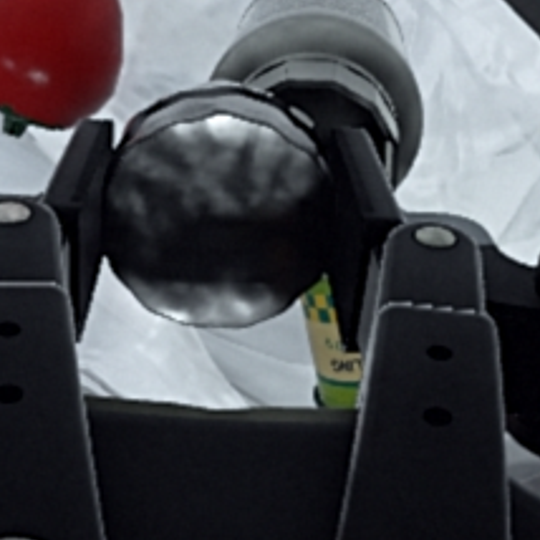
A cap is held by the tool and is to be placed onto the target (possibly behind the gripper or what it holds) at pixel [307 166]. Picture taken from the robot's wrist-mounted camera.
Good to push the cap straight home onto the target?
No. Swing the cap's back end 7° left and 3° away from the camera, pivoting on its leading end. Move the cap 14.3 mm right and 4.2 mm toward the camera. Then guide it straight on.

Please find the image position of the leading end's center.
x=219, y=191

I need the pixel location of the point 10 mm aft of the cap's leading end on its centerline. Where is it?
x=218, y=215

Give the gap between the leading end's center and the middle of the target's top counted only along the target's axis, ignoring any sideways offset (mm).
9.6

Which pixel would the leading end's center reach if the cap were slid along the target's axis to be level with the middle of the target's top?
x=226, y=170

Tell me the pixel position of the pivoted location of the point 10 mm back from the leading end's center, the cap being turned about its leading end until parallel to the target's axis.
x=210, y=216
